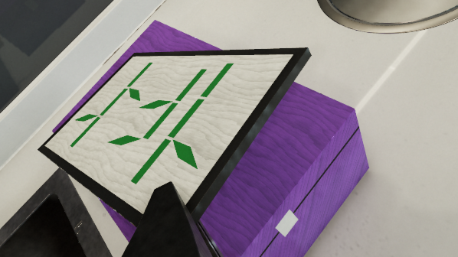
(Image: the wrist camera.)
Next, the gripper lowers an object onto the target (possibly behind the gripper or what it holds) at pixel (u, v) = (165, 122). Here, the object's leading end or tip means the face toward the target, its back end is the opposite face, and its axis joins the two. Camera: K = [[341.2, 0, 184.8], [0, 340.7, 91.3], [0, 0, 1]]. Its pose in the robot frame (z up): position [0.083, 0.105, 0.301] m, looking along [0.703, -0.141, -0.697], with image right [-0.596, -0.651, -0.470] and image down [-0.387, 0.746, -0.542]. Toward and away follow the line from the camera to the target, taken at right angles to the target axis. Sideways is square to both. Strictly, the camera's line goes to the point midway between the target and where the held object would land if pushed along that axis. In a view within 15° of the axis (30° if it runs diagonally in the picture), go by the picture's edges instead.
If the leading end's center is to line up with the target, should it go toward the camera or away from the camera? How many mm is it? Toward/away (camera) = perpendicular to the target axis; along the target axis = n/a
Away, 17.0 mm

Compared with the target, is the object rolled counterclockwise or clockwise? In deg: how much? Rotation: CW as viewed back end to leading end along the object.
Counterclockwise, 12 degrees

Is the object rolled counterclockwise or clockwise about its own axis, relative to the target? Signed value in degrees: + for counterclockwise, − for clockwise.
12

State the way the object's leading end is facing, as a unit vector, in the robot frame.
[-0.25, 0.12, -0.96]

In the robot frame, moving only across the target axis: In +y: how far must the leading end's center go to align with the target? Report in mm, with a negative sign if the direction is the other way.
-5.3

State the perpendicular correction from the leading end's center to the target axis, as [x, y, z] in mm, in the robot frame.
[16.8, -5.3, 0.0]

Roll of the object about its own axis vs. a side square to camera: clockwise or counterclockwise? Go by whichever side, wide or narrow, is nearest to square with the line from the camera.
Counterclockwise

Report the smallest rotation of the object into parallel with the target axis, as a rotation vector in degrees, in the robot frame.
[-7, -15, 0]

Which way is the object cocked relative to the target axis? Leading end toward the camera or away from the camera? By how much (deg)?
Toward, 15 degrees

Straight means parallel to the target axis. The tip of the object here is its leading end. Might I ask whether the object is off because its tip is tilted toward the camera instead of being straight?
Yes
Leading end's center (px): (148, 115)
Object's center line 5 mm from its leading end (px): (144, 110)
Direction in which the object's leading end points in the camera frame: [0.52, 0.71, 0.47]
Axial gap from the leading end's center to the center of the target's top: 34.4 mm
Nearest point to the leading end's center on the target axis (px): (141, 99)
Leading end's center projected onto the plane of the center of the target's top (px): (173, 137)
